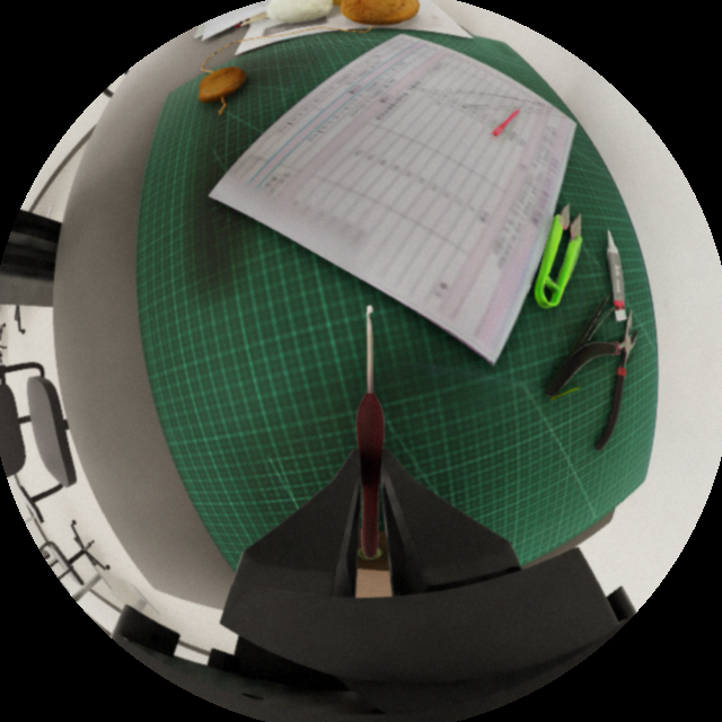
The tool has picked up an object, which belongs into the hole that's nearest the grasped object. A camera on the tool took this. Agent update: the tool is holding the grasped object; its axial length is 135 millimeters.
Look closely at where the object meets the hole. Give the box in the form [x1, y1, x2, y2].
[310, 500, 430, 620]
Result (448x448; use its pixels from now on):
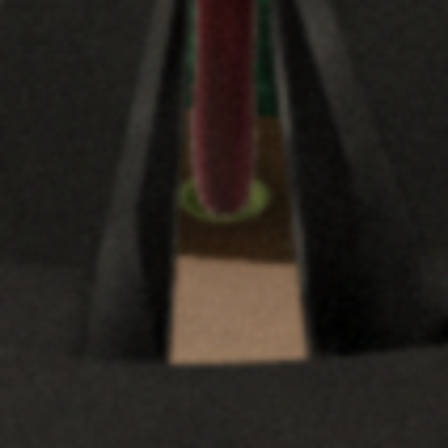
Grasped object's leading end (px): (224, 207)
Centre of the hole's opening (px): (224, 196)
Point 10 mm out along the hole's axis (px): (225, 155)
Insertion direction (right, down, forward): [0.00, 1.00, 0.07]
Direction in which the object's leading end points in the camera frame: [0.01, 0.99, 0.15]
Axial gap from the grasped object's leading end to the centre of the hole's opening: 3 mm
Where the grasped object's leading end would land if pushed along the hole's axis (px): (224, 219)
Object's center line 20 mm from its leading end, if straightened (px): (226, 121)
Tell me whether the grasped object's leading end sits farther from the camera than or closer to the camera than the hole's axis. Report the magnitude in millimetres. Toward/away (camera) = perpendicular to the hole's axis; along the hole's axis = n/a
5 mm closer
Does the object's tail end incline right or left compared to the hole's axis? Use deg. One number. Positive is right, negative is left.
0
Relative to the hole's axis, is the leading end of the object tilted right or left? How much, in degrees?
0 degrees
